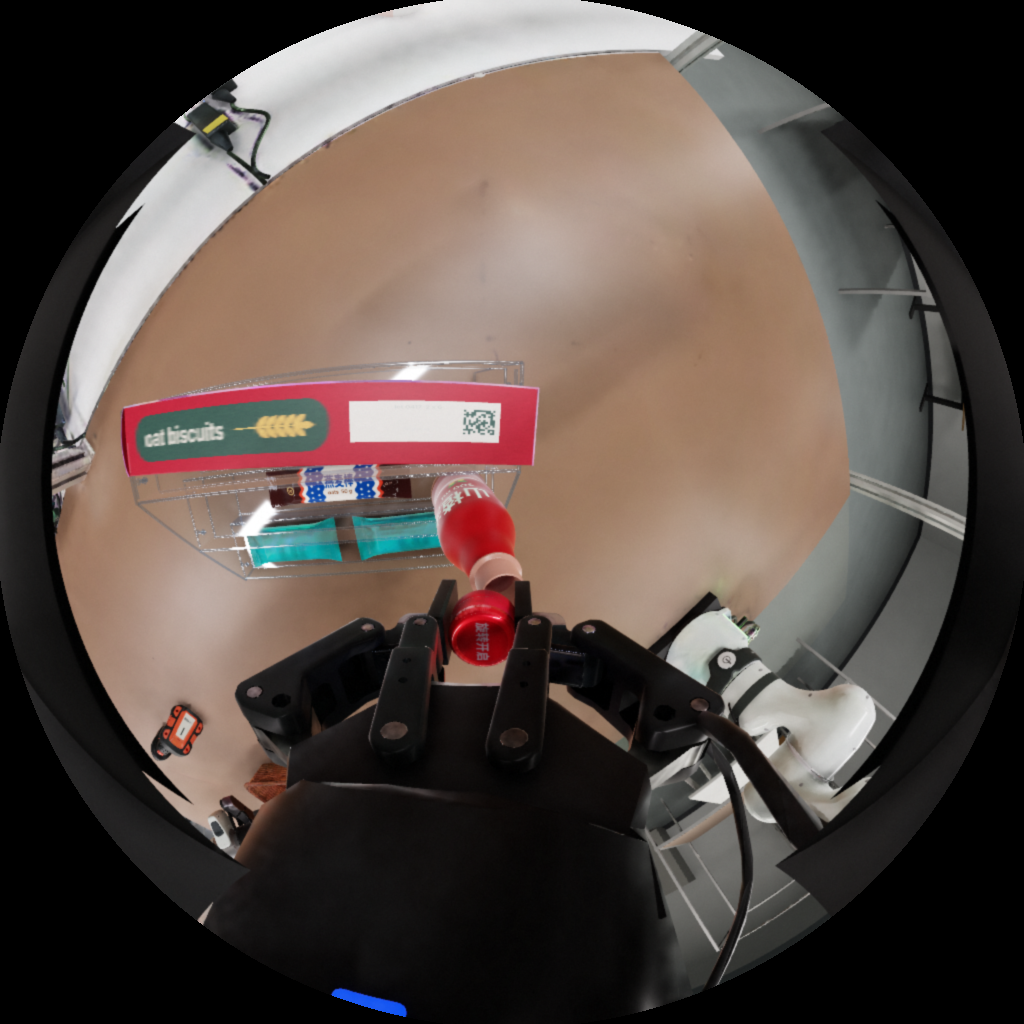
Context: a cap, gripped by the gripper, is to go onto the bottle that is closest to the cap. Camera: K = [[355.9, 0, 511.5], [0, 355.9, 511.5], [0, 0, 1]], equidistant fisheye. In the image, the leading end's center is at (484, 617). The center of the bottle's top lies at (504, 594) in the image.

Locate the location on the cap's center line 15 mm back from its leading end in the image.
(482, 636)

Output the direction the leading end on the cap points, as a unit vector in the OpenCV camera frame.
[-0.02, -0.23, 0.97]

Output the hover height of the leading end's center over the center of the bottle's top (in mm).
19 mm

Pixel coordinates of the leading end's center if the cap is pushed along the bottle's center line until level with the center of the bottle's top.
(476, 594)

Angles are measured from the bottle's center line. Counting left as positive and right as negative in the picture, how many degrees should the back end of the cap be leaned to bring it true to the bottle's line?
-11°

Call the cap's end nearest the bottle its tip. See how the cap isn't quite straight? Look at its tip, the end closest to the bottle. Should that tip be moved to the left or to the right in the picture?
Left

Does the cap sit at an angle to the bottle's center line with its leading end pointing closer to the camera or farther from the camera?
Farther

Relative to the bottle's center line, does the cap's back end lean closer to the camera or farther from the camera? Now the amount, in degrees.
Closer, 11 degrees

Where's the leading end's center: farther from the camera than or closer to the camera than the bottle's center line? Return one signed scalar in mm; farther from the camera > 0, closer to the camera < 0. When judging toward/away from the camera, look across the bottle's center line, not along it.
-6

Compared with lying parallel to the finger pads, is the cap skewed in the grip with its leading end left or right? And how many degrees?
Left, 1 degree

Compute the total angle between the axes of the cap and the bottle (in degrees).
15 degrees
